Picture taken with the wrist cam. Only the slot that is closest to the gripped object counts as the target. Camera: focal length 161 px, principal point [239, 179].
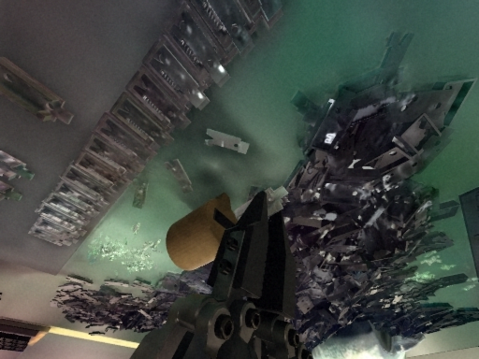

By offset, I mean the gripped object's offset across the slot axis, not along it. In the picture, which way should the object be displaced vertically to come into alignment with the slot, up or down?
Up
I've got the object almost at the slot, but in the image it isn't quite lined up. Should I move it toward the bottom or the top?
top
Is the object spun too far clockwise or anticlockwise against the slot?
anticlockwise
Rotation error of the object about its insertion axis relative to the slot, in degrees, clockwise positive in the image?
-10
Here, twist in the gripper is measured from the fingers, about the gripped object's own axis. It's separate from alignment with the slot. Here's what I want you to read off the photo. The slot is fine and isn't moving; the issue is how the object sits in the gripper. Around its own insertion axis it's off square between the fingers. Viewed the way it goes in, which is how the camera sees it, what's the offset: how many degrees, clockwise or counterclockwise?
10 degrees counterclockwise
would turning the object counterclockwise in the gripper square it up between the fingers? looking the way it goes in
no
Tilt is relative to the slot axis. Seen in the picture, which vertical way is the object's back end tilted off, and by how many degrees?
Up, 3°
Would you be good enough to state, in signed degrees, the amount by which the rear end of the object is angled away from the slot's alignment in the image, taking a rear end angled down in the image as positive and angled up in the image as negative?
-3°
